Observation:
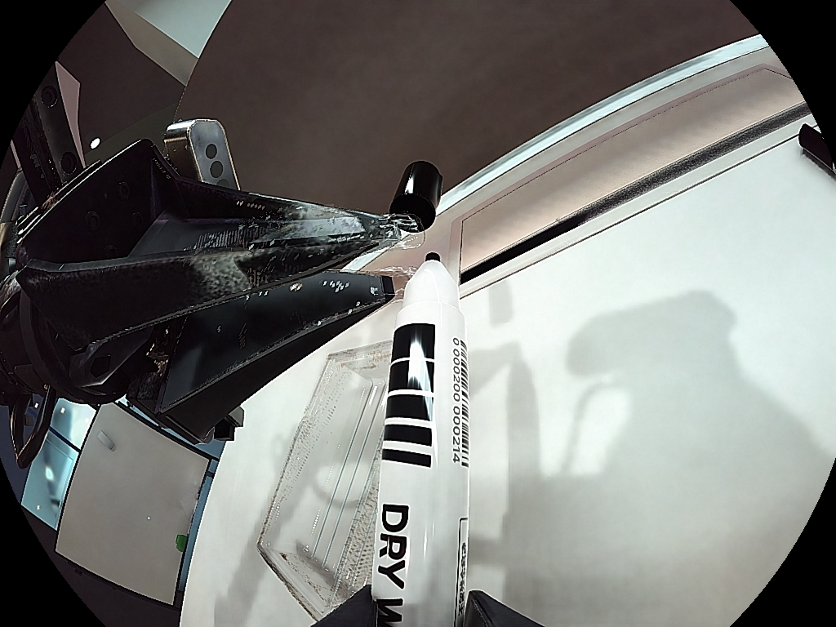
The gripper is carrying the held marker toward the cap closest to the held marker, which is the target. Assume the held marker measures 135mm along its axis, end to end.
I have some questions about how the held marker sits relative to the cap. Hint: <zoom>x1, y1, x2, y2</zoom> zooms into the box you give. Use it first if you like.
<zoom>340, 150, 540, 350</zoom>
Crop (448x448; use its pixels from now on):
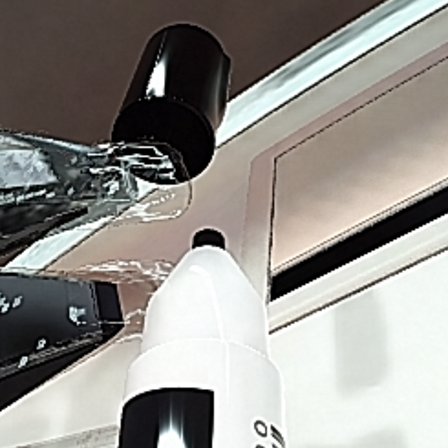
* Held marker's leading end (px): (209, 230)
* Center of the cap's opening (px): (163, 142)
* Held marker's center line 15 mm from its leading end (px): (206, 324)
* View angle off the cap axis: 30°
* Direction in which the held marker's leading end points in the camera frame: [0.05, -0.80, 0.60]
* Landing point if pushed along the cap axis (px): (218, 147)
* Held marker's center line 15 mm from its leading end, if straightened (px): (198, 315)

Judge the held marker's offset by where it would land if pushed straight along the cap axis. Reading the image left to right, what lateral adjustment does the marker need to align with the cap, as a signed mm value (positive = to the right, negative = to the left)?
-8.0 mm

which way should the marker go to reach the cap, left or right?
left

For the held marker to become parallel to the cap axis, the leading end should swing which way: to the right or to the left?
Right

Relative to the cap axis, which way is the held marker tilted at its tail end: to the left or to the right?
Right

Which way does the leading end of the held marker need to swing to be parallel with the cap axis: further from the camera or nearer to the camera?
Further
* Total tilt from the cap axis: 6°
